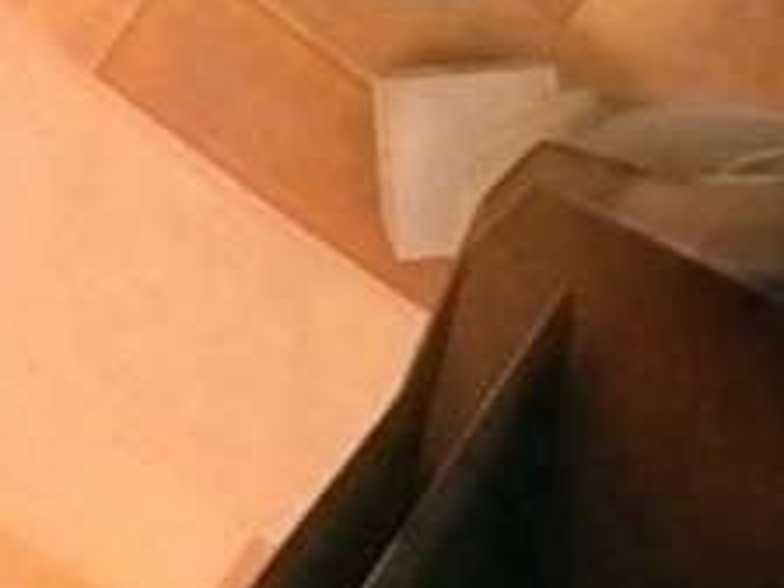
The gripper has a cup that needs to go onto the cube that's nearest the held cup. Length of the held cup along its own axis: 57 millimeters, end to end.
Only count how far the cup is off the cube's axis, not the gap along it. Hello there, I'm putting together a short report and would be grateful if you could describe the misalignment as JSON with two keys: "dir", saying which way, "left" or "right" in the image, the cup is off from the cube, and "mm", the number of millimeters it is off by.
{"dir": "right", "mm": 14}

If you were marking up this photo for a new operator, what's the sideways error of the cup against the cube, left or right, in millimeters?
Right, 14 mm

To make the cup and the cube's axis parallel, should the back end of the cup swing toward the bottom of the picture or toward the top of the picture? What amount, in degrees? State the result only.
up, 4°

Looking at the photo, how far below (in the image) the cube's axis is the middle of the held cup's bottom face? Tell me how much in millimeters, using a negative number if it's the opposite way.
7

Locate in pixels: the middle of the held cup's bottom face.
(590, 228)

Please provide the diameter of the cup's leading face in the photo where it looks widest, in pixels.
281 px

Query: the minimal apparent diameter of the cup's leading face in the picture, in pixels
256 px

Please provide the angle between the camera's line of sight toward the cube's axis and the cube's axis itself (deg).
12°

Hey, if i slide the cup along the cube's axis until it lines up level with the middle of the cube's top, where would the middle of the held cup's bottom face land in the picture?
(558, 205)

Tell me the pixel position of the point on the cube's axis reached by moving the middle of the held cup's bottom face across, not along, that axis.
(497, 182)
